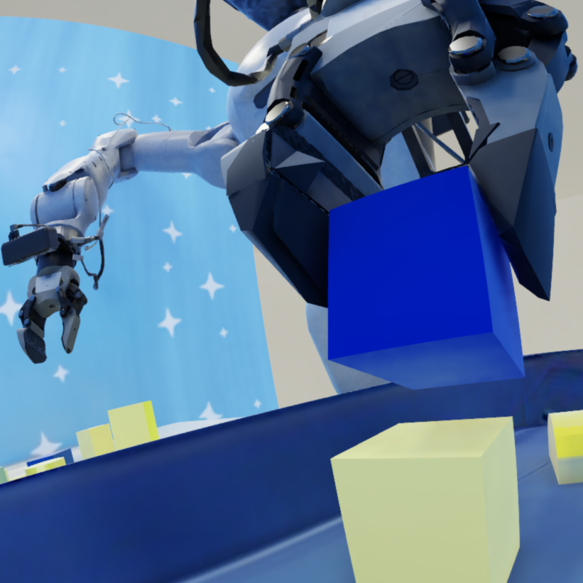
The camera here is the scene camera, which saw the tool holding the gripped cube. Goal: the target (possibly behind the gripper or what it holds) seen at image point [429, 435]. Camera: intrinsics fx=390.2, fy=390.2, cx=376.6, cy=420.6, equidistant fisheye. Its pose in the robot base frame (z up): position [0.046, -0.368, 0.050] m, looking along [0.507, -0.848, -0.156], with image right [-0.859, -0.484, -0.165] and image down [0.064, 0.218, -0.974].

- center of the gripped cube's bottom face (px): (442, 368)
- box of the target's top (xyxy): [328, 415, 513, 459]
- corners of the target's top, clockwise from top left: (328, 459), (398, 423), (513, 415), (481, 455)
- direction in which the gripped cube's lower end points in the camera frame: [0.03, 0.99, -0.10]
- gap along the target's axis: 0.0123 m
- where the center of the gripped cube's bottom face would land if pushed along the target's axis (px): (451, 432)
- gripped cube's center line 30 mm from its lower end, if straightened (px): (415, 217)
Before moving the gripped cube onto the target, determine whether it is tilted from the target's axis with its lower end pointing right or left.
left
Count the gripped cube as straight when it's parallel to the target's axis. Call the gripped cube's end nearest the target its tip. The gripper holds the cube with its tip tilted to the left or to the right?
The tip is tilted to the left.
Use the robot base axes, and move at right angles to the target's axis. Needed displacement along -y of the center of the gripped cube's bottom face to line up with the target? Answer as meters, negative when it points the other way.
-0.0021
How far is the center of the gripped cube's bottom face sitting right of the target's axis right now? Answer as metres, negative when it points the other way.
0.0042
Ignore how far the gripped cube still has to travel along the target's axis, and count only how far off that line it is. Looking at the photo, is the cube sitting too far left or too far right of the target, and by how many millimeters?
Too far right, 4.2 mm
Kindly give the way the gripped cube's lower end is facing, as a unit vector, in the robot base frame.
[-0.01, 0.28, -0.96]
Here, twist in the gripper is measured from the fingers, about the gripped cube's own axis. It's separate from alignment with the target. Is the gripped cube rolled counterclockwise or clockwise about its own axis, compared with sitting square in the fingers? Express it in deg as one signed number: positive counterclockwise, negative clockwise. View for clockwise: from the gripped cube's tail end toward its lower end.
1
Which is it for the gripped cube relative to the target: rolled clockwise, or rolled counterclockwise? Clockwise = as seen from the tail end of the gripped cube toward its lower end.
counterclockwise
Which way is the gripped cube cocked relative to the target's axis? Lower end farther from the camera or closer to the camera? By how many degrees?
closer, 16°
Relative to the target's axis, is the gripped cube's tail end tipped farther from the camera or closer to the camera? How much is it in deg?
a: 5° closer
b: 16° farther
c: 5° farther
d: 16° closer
b
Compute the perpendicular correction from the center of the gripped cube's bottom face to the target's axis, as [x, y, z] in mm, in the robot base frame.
[3.7, 2.1, 0.0]
